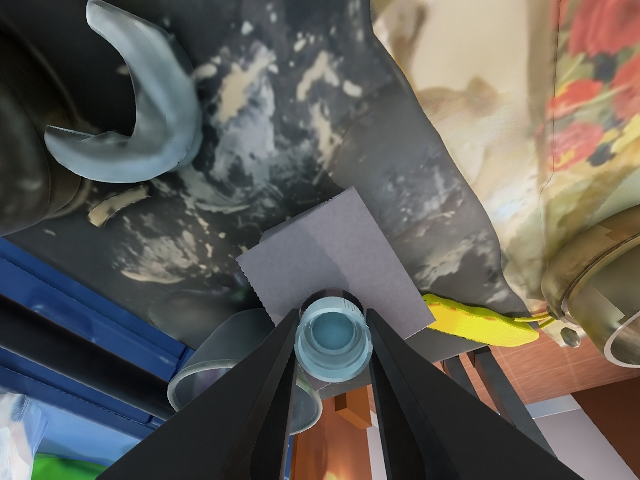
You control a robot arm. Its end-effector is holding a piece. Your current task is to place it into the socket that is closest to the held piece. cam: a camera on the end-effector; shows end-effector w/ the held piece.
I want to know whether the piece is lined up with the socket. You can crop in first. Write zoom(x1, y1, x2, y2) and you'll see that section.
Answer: zoom(290, 260, 410, 380)
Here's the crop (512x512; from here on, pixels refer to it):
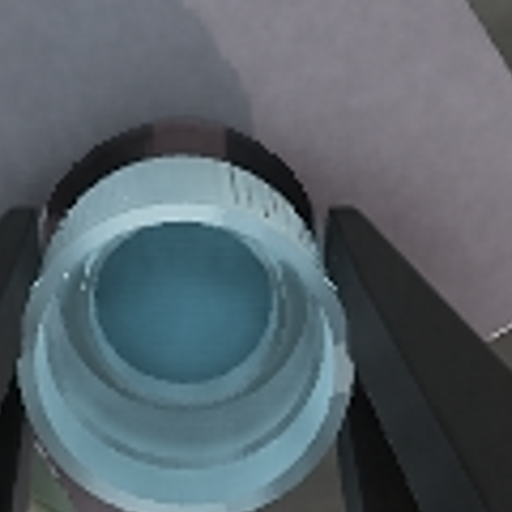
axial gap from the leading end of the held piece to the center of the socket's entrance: 5.4 mm

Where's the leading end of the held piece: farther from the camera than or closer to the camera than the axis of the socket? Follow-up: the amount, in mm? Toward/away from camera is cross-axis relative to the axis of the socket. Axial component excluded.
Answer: 0.2 mm farther

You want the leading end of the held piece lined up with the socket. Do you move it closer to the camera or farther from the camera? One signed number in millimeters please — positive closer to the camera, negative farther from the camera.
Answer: 0.2
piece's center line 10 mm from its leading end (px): [183, 332]
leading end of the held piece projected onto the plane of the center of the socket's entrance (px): [182, 268]
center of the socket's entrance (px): [179, 266]
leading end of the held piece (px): [182, 286]

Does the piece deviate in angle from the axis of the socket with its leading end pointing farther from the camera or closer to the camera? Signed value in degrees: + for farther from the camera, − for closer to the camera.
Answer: -6
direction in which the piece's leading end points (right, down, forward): [0.05, -0.10, 0.99]

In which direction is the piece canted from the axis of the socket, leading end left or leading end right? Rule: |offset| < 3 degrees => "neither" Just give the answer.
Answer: neither

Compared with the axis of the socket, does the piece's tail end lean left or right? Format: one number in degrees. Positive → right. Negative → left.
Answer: -1
